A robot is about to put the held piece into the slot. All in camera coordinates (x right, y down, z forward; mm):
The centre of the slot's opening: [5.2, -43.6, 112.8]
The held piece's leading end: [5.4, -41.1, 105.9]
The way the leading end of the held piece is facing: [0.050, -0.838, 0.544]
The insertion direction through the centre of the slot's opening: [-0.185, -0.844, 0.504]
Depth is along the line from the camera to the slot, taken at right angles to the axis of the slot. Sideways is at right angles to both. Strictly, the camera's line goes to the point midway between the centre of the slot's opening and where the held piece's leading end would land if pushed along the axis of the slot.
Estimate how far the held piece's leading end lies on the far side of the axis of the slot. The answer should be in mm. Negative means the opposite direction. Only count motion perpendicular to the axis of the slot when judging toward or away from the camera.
-4.7
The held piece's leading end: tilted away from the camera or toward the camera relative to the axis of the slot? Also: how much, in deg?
Away, 6°
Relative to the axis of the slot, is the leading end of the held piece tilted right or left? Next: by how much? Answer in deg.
Right, 12°
